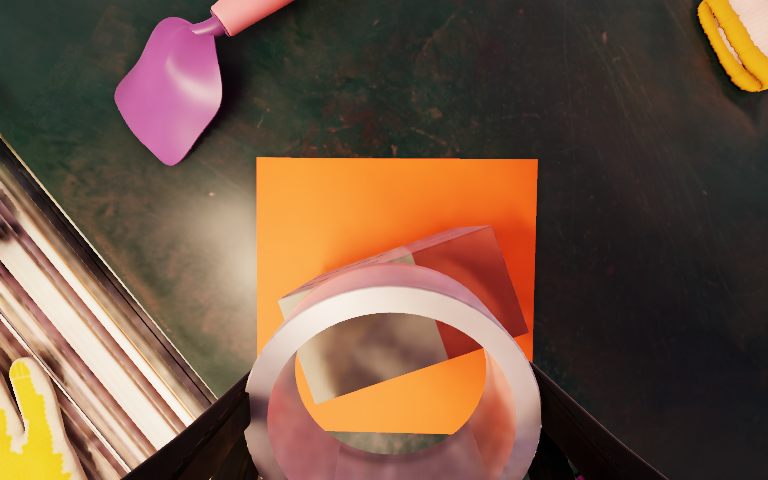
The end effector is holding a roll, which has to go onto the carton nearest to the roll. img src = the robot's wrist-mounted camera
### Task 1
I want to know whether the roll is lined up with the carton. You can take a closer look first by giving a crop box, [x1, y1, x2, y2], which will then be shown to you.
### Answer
[150, 50, 580, 480]
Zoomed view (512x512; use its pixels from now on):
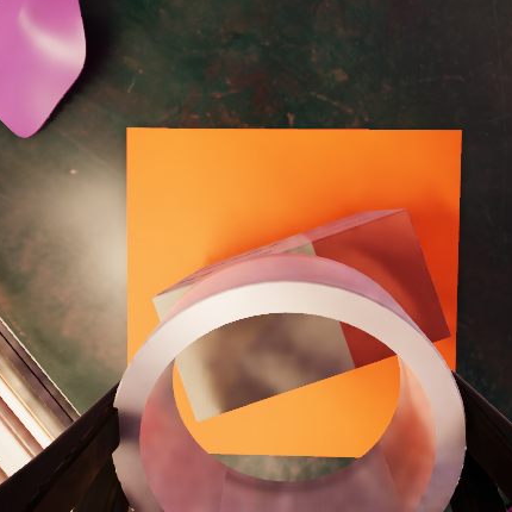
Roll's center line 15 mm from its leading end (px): x=286, y=422
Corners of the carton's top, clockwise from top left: x=149, y=297, x=409, y=206, x=454, y=338, x=196, y=424
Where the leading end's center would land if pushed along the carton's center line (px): x=286, y=356

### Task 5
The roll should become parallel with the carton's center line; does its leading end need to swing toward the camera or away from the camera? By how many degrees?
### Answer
8° away
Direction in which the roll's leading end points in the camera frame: [0.01, -0.17, 0.98]
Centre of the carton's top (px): x=300, y=317

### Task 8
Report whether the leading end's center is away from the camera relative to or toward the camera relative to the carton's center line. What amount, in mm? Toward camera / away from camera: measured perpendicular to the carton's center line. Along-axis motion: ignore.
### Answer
15 mm away

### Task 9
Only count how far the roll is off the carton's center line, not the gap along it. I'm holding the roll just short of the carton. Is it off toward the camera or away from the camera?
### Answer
It's off away from the camera.

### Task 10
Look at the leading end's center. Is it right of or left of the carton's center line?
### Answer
Left

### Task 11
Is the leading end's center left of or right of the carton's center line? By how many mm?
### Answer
7 mm left
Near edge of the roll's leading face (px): x=276, y=252

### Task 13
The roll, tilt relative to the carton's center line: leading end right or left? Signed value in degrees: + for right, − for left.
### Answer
0
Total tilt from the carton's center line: 8°
